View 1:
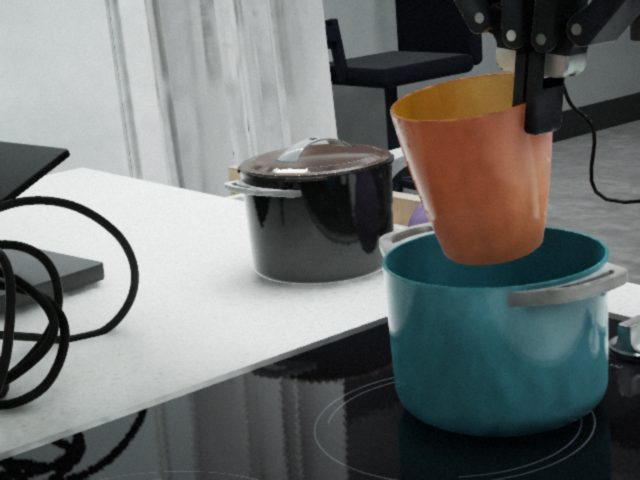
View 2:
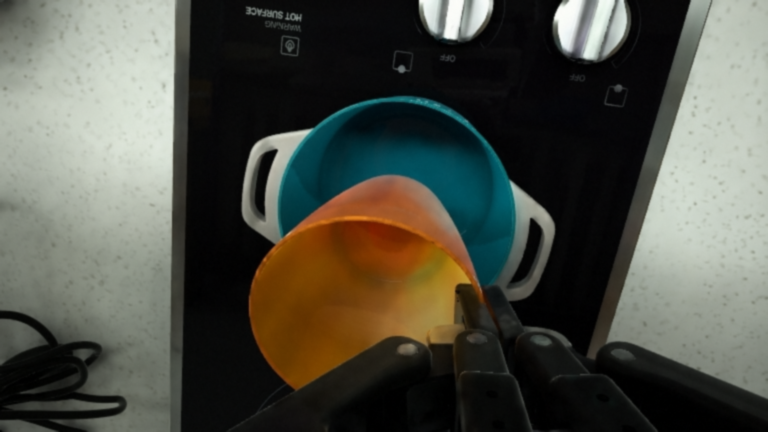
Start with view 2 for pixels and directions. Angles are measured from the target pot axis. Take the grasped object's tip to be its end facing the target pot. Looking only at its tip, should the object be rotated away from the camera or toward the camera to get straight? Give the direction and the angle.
Away from the camera, 8.2°
